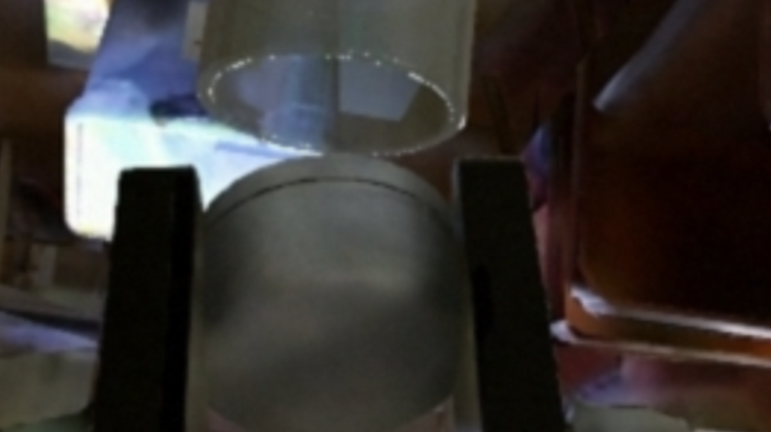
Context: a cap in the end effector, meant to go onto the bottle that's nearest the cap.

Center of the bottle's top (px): (330, 107)
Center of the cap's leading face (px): (326, 247)
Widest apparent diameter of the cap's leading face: 268 px
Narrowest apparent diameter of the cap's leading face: 180 px
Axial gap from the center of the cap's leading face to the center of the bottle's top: 10.4 mm
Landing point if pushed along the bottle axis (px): (337, 150)
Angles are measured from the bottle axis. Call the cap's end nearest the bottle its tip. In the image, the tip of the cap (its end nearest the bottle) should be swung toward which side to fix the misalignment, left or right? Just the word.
right
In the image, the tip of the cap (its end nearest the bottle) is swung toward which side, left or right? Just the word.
left
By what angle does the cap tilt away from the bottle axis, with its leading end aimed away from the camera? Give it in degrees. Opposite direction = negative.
26
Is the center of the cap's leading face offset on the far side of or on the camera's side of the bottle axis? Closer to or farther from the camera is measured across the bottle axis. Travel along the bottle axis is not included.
Far side
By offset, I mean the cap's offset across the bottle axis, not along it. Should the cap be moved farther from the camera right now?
No
